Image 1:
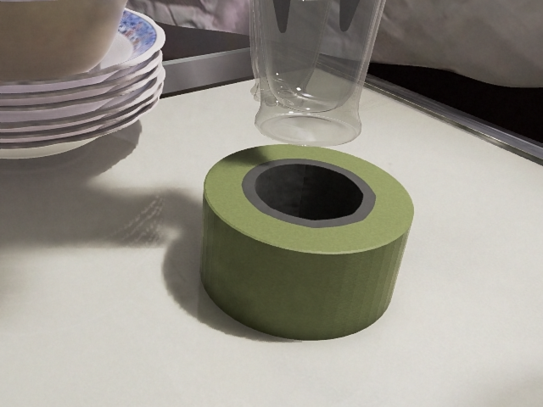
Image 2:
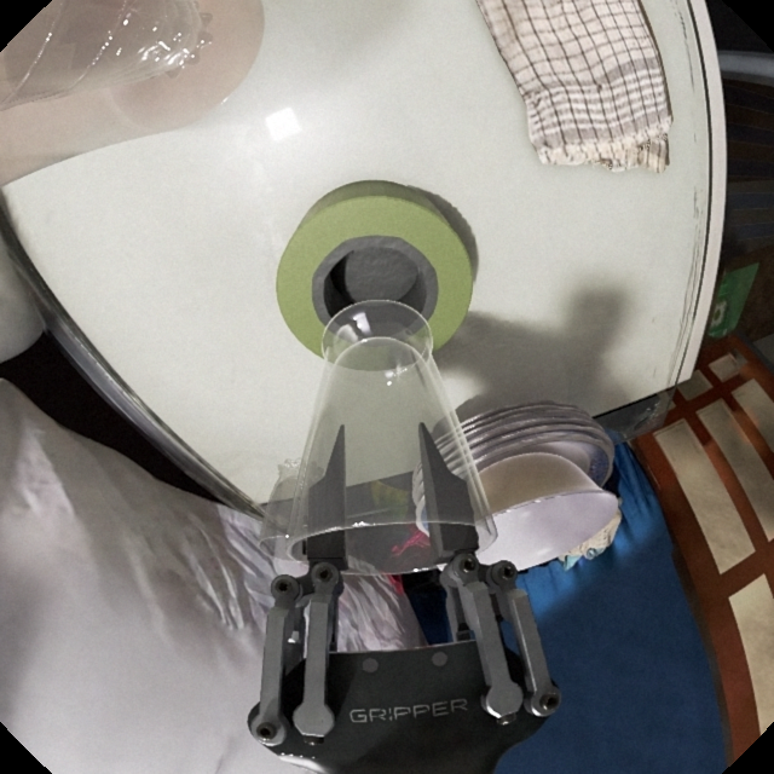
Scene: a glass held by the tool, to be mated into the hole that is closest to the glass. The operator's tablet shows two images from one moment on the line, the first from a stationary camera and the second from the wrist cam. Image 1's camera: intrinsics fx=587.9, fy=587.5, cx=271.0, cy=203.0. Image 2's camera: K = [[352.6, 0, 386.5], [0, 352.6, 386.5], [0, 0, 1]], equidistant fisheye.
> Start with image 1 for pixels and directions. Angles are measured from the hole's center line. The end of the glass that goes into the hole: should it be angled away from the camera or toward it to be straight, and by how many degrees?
Away from the camera, 5.5°
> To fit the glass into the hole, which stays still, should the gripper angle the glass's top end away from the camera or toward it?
Angle the top end 5.5 degrees toward the camera.
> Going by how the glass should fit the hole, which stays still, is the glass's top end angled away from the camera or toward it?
The top end is angled 5.5 degrees away from the camera.
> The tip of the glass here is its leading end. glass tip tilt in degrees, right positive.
3.7
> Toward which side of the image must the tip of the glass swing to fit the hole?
Left
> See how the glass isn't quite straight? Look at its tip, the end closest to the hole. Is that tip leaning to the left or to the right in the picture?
Right
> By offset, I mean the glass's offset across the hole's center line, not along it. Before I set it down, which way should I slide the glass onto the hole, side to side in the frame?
Right
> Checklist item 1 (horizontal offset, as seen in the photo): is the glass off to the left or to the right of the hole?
Left
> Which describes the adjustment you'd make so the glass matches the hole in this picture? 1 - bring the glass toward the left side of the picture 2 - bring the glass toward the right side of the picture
2
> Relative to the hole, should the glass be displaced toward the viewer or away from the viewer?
Toward the viewer
